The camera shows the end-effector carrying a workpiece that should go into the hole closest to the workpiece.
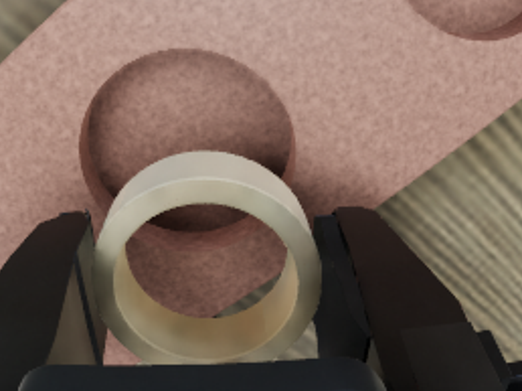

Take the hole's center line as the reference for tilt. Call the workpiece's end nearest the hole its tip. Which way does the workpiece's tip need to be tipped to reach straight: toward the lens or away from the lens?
Toward the lens, by 3°.
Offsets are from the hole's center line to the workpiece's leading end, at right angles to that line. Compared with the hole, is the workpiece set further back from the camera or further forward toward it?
Further back
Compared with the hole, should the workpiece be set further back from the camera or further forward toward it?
Further forward
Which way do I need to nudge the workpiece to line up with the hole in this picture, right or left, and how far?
Left, 5.1 mm
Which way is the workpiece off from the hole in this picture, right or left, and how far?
Right, 5.1 mm
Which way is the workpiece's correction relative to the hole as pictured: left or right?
Left
